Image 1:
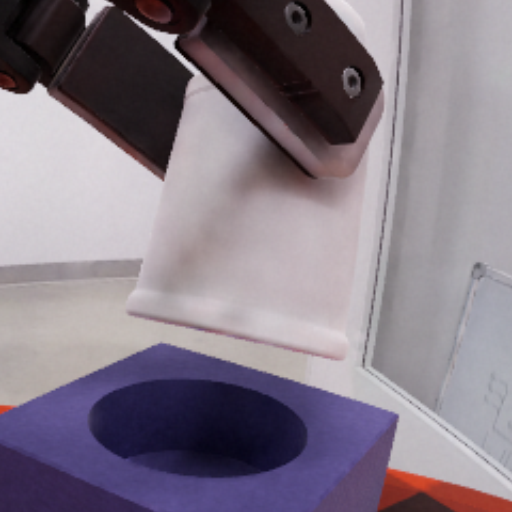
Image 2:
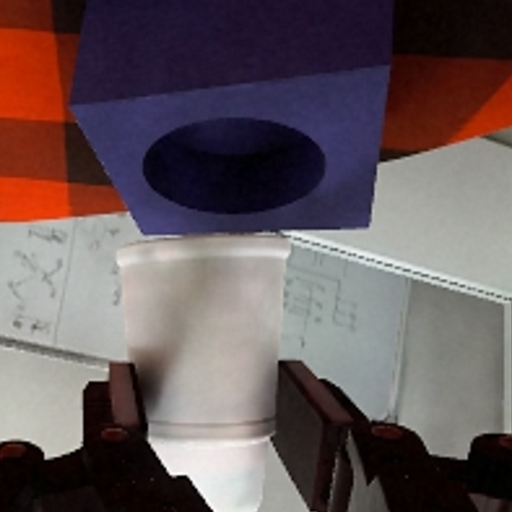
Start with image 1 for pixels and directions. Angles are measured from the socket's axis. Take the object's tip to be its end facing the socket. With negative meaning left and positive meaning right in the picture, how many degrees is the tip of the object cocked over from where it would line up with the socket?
-6.9°
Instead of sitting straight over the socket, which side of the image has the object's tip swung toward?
Left
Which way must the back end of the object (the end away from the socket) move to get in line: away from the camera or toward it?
Toward it
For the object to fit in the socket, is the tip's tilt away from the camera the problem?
No
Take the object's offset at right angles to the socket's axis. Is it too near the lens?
Yes
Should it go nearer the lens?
No
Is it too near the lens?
Yes
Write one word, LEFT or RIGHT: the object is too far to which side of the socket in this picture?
RIGHT
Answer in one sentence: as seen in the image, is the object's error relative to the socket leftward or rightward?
Its error is rightward.
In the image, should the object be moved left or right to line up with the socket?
Left
